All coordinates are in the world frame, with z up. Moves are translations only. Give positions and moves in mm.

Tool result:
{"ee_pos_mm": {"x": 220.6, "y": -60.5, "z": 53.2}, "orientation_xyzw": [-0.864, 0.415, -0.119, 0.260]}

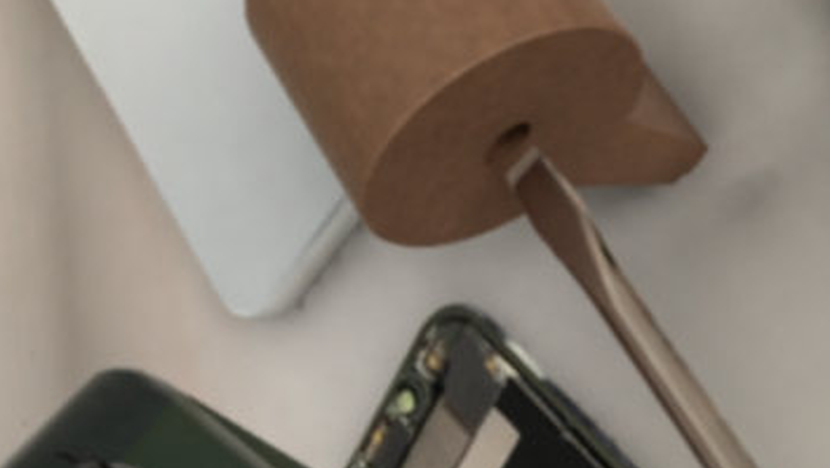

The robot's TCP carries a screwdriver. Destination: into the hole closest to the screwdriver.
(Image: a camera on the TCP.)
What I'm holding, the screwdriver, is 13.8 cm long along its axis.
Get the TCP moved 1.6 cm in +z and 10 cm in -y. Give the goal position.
{"x": 220.6, "y": -160.5, "z": 69.2}
